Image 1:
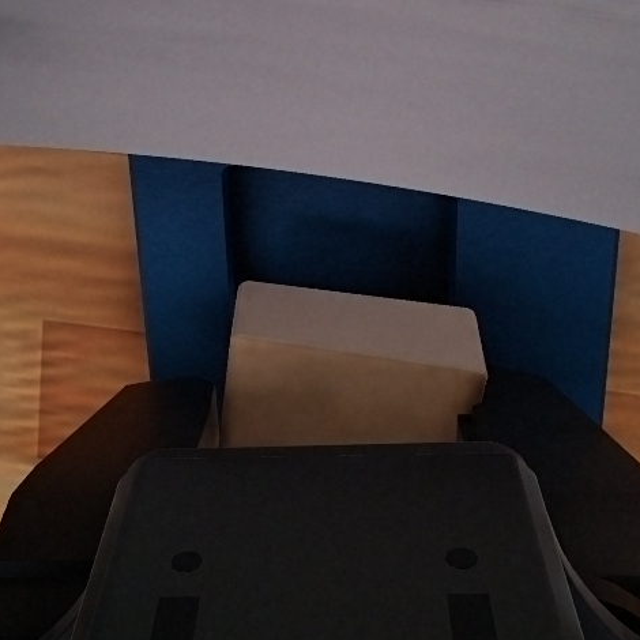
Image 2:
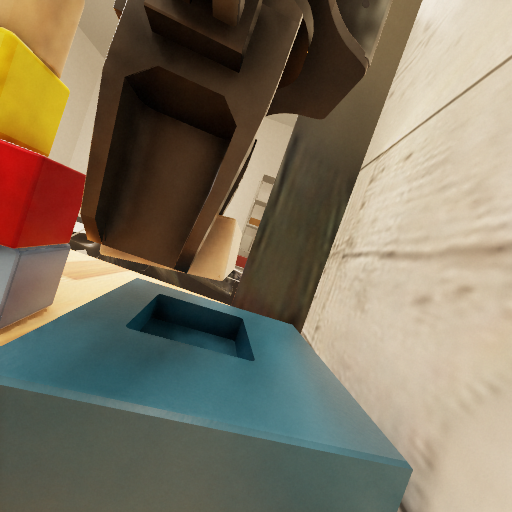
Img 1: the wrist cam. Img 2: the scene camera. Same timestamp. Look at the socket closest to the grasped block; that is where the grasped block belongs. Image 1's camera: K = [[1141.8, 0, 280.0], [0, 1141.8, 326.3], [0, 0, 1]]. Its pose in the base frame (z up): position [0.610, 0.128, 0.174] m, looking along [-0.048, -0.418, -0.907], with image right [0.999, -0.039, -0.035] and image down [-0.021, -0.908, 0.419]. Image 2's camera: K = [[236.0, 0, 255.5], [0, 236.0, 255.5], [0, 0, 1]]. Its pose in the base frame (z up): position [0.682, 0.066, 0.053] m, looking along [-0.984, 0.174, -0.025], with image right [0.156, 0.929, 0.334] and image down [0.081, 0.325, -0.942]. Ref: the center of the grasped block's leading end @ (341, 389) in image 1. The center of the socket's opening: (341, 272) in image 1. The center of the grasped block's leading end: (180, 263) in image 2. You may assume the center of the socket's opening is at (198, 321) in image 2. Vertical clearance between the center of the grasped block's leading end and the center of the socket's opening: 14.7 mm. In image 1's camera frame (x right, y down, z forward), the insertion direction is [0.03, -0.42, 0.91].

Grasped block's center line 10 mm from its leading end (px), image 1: (341, 435)
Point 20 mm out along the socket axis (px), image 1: (343, 333)
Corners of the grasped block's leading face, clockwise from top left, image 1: (239, 277), (477, 306), (432, 489), (218, 463)
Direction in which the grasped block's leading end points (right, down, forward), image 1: [0.04, -0.52, 0.85]
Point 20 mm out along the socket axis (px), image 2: (220, 258)
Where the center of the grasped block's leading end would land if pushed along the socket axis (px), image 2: (164, 311)
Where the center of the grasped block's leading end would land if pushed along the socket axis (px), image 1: (339, 340)
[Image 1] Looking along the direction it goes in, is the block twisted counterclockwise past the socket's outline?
No.
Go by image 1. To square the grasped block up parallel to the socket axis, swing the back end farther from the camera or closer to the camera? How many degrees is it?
Closer, 7 degrees
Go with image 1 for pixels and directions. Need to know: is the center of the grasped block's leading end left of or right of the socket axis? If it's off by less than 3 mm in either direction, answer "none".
none
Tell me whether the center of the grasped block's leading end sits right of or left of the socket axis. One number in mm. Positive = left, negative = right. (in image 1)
1
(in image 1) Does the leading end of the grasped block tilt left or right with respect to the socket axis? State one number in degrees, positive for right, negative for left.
1
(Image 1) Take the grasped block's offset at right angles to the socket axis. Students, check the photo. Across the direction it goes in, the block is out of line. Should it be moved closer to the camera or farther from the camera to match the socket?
Closer
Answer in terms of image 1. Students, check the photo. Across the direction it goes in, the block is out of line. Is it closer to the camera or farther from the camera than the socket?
Farther
